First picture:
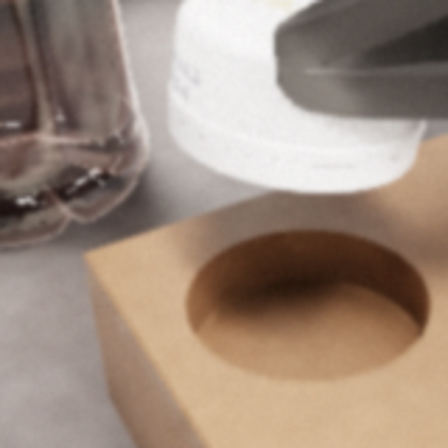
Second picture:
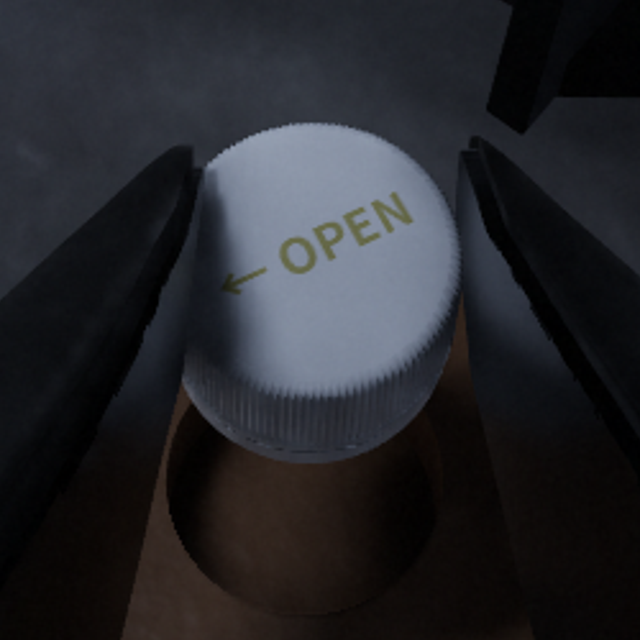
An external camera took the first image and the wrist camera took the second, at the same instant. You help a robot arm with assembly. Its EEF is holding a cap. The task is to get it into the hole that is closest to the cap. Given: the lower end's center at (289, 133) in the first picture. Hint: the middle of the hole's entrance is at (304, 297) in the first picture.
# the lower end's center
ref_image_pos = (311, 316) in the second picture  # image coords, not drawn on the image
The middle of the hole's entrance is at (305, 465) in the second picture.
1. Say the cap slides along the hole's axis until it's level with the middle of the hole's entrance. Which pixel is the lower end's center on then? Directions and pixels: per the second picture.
(301, 457)
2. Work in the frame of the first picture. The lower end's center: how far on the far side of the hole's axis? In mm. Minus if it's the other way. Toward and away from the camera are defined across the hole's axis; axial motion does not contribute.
-0.8
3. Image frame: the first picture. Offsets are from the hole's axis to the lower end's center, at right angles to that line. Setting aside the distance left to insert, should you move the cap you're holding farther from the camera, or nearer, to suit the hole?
Farther
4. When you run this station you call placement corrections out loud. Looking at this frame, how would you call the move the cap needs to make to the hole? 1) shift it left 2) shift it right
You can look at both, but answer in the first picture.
2
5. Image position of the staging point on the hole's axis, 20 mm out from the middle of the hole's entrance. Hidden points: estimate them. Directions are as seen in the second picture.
(313, 358)
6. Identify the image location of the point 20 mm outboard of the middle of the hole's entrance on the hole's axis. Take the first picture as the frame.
(298, 169)
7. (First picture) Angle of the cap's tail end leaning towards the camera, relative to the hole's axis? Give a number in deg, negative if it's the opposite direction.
-3
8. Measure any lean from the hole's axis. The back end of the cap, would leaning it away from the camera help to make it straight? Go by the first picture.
No
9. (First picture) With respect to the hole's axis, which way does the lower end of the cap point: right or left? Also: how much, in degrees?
left, 11 degrees
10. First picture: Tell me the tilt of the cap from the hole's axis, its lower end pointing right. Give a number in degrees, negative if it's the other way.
-11
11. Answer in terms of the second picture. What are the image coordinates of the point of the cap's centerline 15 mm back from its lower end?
(315, 244)
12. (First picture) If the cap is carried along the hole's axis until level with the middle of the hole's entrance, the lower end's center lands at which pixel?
(299, 300)
